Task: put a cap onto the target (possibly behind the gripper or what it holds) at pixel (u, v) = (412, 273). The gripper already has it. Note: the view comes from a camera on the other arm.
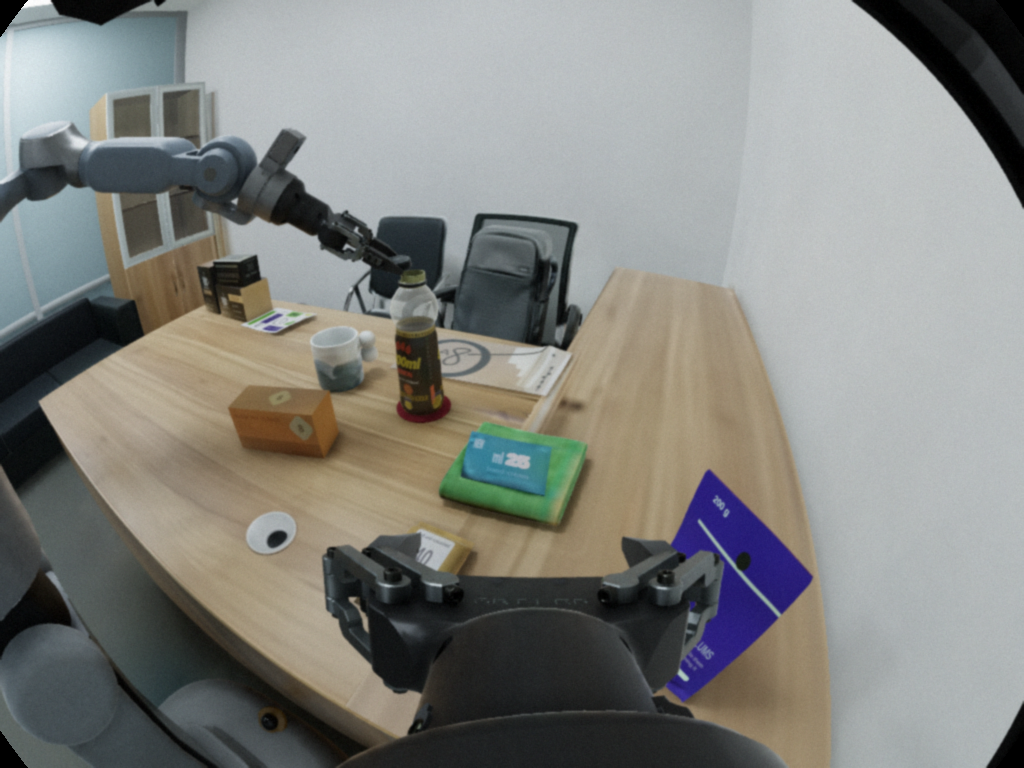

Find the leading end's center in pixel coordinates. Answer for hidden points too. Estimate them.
(397, 267)
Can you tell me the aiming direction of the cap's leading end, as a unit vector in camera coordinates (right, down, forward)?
[0.01, 0.82, 0.57]
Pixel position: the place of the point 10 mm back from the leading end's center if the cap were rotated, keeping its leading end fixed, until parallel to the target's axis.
(397, 261)
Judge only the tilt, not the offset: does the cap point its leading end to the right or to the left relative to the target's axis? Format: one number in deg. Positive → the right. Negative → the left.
+3
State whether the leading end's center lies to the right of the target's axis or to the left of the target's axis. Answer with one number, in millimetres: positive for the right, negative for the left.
-21.7
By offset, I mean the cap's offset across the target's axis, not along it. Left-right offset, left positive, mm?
21.7 mm
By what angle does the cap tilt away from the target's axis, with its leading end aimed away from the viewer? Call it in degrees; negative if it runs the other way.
+3
